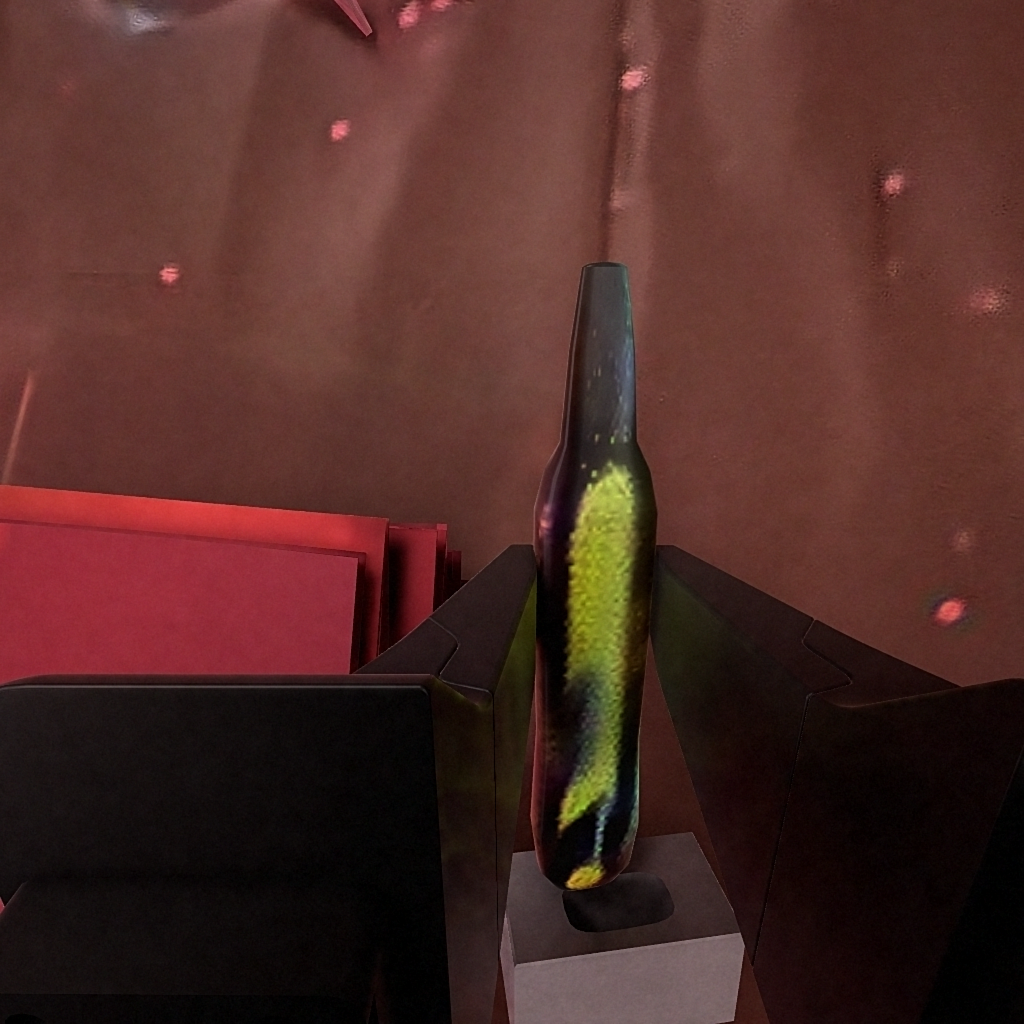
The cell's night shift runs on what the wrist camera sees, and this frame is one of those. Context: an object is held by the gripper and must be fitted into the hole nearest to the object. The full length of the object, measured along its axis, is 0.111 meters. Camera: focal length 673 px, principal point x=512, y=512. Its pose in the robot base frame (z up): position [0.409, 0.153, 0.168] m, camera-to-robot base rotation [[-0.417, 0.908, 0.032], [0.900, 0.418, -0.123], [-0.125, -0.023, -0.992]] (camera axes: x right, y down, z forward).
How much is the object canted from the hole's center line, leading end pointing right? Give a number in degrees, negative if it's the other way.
0

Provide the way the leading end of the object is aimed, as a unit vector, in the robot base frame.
[0.86, 0.35, -0.38]

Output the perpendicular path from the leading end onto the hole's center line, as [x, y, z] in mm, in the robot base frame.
[-2.5, 6.6, 0.4]

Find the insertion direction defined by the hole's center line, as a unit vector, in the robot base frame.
[0.87, 0.36, -0.33]

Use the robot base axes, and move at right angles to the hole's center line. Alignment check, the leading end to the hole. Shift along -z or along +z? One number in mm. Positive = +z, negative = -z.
+0.4

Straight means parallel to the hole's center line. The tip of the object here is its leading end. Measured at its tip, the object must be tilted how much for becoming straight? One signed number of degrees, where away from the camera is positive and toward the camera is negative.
-3°

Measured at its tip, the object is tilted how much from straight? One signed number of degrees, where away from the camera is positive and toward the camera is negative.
+3°

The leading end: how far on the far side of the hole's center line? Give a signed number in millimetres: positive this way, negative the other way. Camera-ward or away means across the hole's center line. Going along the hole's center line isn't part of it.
+0.2
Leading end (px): x=581, y=880
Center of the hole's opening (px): x=617, y=900
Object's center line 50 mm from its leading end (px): x=591, y=657
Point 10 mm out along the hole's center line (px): x=620, y=859
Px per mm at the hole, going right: 5.3
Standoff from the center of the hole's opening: 3.7 mm
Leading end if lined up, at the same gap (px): x=618, y=886
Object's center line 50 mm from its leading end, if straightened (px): x=591, y=650
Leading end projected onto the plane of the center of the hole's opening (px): x=580, y=894
